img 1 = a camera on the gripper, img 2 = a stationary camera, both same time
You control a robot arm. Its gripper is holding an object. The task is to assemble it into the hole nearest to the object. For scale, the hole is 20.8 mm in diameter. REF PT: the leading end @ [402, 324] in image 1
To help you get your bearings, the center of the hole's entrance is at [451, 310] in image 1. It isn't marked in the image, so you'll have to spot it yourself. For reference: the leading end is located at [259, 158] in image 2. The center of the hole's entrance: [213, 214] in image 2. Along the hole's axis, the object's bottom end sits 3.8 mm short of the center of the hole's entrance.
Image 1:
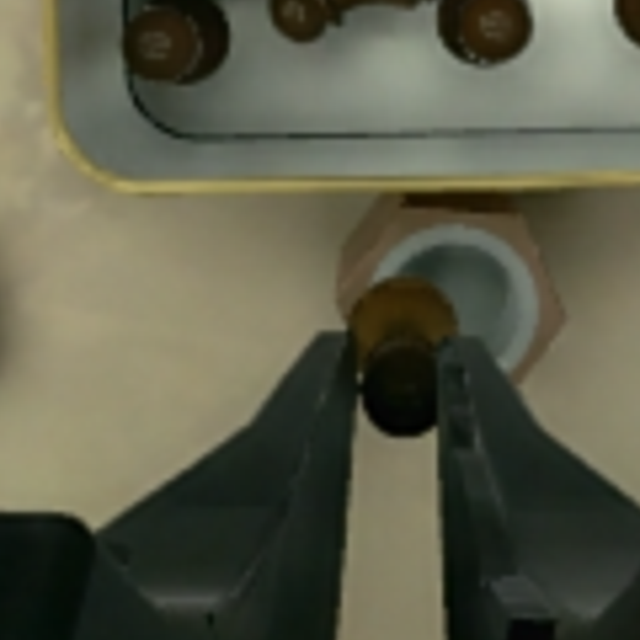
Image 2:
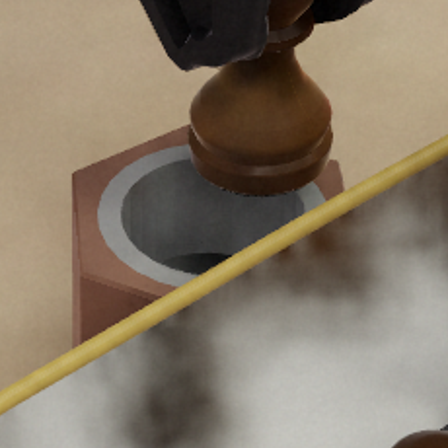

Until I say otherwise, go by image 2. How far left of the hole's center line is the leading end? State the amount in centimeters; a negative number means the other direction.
-0.49
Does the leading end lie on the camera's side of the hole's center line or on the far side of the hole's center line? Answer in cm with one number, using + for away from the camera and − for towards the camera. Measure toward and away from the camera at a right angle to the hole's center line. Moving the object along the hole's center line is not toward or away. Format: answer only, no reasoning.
0.57
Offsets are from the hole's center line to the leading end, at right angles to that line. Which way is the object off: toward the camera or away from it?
Away from the camera, 5.7 mm.
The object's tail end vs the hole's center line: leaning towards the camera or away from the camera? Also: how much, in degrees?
3° away
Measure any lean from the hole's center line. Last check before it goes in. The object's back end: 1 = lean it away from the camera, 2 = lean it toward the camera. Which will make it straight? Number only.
2
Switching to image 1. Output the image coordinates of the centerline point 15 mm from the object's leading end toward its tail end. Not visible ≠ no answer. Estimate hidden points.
[404, 364]
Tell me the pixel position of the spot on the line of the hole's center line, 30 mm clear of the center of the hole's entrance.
[466, 382]
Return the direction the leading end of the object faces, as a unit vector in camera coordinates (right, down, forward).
[-0.04, -0.14, 0.99]
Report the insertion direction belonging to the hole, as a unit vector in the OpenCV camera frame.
[-0.05, -0.09, 1.00]
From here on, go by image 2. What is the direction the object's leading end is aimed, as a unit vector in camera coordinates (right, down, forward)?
[0.04, 0.77, 0.64]
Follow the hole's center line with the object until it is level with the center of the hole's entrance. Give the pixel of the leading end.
[258, 185]
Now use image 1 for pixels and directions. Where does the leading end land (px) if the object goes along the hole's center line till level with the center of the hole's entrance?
[402, 316]
